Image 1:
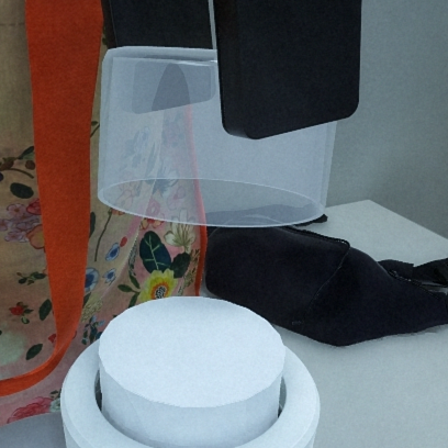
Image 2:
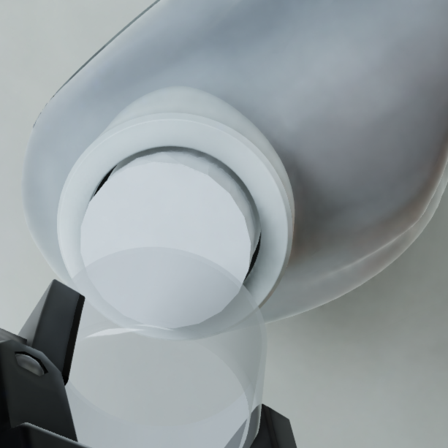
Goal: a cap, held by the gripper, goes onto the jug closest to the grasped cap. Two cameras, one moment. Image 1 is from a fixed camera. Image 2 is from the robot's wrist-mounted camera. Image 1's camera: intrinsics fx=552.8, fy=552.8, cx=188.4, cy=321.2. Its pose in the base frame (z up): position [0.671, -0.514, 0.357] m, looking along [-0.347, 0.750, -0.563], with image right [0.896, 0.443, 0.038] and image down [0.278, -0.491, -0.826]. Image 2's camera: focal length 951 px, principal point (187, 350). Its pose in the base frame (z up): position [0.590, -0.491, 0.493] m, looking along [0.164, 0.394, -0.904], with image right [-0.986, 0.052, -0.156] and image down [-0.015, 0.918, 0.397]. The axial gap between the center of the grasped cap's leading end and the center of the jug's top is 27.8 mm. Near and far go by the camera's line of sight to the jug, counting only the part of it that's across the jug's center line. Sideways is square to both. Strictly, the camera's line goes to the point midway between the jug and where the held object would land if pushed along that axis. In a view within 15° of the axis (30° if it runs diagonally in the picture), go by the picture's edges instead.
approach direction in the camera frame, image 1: [-0.04, 0.83, 0.56]
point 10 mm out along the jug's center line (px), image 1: (194, 303)

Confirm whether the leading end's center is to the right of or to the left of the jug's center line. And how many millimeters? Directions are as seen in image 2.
8 mm right

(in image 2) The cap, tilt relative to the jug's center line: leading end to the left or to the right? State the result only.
left

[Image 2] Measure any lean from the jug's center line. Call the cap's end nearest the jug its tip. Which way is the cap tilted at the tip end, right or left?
Left

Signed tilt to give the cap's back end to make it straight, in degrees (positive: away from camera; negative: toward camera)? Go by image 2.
-7°
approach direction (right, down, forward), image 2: [0.16, -0.40, 0.90]
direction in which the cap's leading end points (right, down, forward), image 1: [-0.06, 0.91, 0.40]

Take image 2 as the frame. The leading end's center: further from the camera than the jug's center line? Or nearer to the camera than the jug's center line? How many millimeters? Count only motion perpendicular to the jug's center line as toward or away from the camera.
9 mm further

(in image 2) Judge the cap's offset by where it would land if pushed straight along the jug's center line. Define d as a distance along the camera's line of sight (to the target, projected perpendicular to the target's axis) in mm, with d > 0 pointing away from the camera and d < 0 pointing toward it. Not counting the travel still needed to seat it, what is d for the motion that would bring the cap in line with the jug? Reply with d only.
-9
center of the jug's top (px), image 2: (164, 248)
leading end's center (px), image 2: (157, 343)
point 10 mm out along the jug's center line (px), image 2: (156, 261)
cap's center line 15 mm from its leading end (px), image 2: (148, 385)
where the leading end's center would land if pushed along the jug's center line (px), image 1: (203, 312)
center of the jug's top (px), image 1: (192, 343)
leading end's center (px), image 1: (210, 199)
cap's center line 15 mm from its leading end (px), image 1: (216, 122)
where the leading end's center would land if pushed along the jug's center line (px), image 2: (179, 297)
